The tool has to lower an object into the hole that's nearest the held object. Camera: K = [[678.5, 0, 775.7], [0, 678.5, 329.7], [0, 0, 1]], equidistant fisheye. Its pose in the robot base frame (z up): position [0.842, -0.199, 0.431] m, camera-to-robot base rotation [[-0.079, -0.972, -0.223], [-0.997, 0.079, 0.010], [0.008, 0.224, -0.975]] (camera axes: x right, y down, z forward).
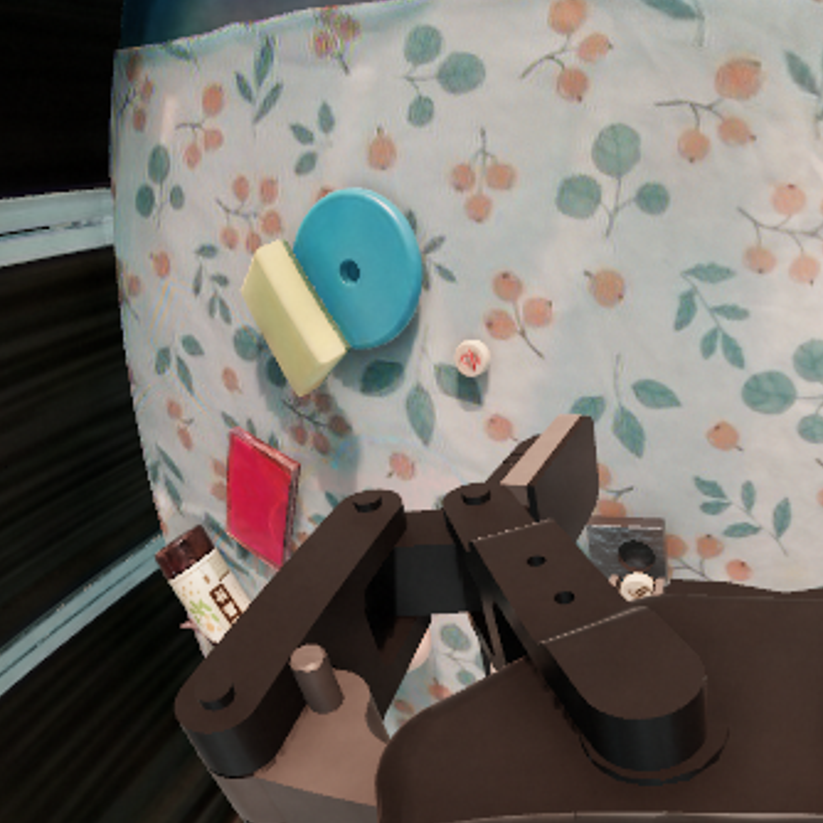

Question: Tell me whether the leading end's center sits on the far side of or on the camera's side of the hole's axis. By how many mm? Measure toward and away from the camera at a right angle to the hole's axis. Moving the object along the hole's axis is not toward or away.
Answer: 7 mm to the far side
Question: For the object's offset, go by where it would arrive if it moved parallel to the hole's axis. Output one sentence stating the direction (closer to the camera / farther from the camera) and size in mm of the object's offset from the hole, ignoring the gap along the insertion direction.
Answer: The object is 7 mm farther from the camera.
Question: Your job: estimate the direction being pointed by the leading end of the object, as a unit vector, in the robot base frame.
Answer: [-0.02, 0.04, -1.00]
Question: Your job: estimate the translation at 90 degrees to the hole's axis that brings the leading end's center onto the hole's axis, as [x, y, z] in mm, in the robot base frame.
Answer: [9.9, 5.0, 0.0]
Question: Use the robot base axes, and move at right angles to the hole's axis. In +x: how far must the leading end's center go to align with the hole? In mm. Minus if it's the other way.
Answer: 10
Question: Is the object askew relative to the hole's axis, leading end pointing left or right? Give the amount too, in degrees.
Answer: Can't tell exactly from this view: somewhere between 21.0 degrees left and 9.0 degrees right. A closer look or another angle would help.
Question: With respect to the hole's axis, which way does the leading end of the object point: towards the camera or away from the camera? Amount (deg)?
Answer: Unclear from this view: somewhere between 14.0 degrees towards and 17.0 degrees away. I'd look again from closer, or from another side.
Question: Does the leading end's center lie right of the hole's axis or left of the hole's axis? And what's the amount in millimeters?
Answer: 9 mm right
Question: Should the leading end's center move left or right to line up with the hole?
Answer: Left
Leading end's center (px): (639, 587)
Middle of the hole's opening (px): (636, 557)
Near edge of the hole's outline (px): (640, 541)
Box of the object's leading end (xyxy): [622, 572, 656, 601]
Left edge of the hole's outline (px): (617, 550)
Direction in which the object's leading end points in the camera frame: [-0.05, -0.20, 0.98]
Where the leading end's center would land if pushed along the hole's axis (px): (645, 568)
